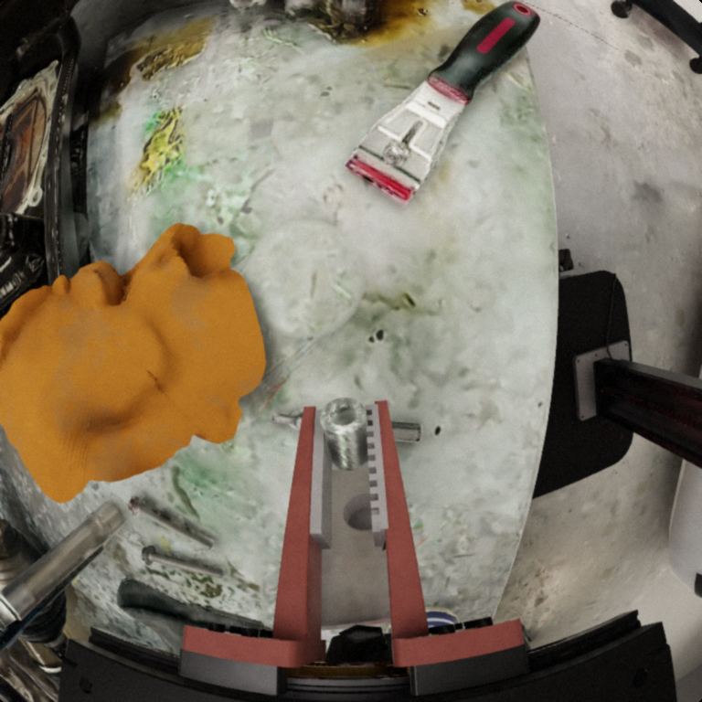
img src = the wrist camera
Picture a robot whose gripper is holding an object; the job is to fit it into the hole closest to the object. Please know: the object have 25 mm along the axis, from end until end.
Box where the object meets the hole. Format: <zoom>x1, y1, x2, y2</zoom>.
<zoom>260, 390, 440, 570</zoom>
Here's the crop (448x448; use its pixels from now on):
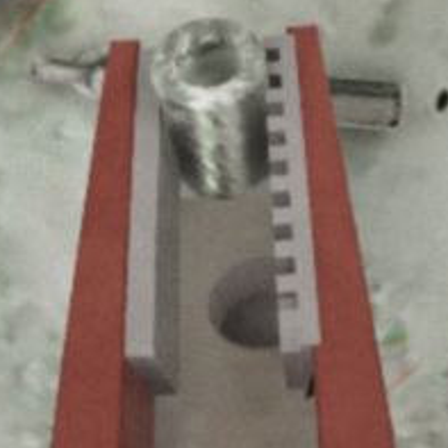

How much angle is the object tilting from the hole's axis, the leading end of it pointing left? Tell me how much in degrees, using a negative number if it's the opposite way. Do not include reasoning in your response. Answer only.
0

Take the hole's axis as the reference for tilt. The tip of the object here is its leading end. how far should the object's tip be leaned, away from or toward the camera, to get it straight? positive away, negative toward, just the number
-5°

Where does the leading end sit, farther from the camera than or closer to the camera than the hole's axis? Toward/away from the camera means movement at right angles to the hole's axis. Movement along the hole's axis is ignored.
Farther

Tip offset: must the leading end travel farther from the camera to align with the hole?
No
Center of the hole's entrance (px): (261, 304)
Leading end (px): (228, 162)
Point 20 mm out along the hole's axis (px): (250, 253)
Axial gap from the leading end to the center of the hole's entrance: 36.5 mm
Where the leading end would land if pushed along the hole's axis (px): (253, 273)
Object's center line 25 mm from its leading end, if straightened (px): (204, 48)
